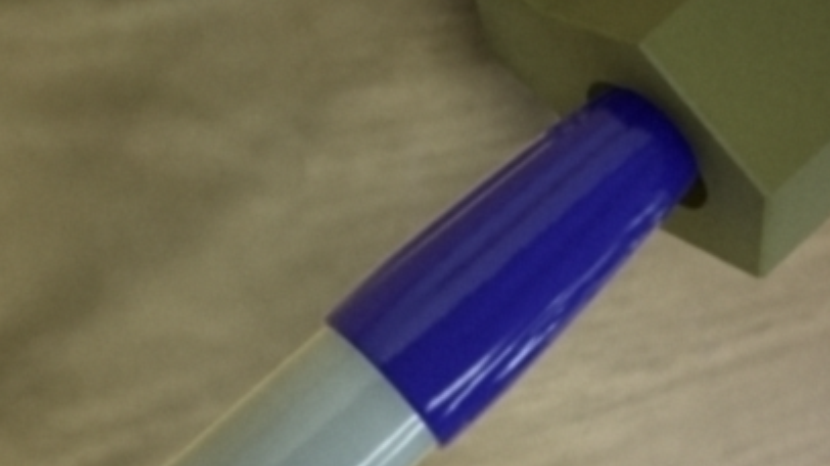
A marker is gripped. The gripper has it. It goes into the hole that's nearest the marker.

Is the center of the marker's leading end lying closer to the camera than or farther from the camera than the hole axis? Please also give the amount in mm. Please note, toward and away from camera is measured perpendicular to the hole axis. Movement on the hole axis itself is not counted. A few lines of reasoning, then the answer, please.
Leading end at (651, 134), hole at (645, 146)
Gap along the axis ≈ 0.8 mm
Pushed straight in, it lands at (656, 130)
Its miss has a component of 18.9 px closer to the camera
Scale that way ≈ 2.81 px/mm
Offset = 18.9 / 2.81 = 6.7 mm
=> Closer, 6.7 mm
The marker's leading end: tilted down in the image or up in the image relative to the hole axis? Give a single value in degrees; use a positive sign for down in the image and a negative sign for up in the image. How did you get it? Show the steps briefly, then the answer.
Leading end at (651, 134)
50 mm back along its center line: (345, 417)
If it were straight, that would be at (341, 413)
The difference has a component of 5.5 px down in the image
At about 8.6 px/mm, that's 5.5 / 8.6 = 0.6 mm
Its back end leans asin(0.6 / 50) = 1° that way, so its leading end points up in the image
=> -1
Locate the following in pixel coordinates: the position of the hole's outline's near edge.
(667, 126)
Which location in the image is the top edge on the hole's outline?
(589, 84)
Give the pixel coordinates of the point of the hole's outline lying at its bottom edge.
(702, 207)
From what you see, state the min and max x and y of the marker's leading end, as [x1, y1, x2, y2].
[604, 84, 700, 184]
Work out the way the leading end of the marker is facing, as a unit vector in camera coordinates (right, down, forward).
[0.73, -0.67, 0.10]
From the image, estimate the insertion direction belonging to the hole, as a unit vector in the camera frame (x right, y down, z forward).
[0.74, -0.66, 0.08]
